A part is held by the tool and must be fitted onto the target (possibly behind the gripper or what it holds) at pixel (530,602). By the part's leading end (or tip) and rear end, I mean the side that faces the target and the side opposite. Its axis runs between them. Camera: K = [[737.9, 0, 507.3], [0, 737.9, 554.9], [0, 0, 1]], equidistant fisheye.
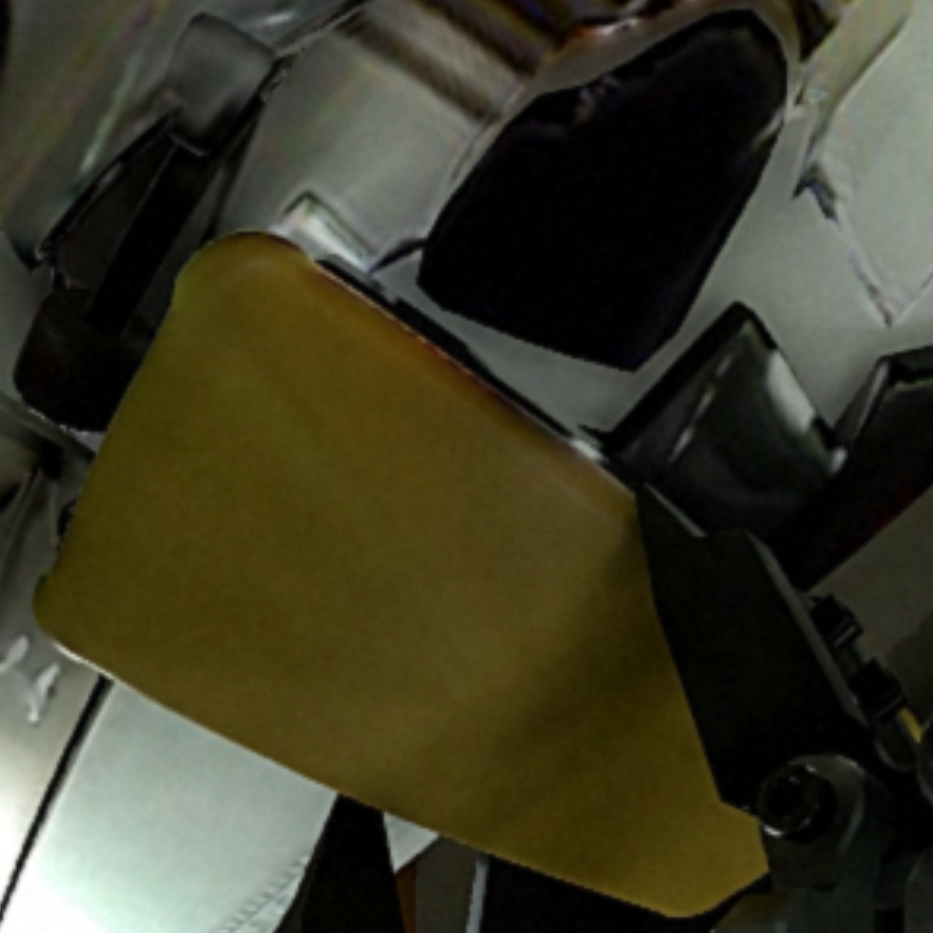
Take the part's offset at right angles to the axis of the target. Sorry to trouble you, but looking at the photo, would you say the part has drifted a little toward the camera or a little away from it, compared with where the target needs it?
toward
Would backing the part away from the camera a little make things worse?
No
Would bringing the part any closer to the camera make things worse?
Yes
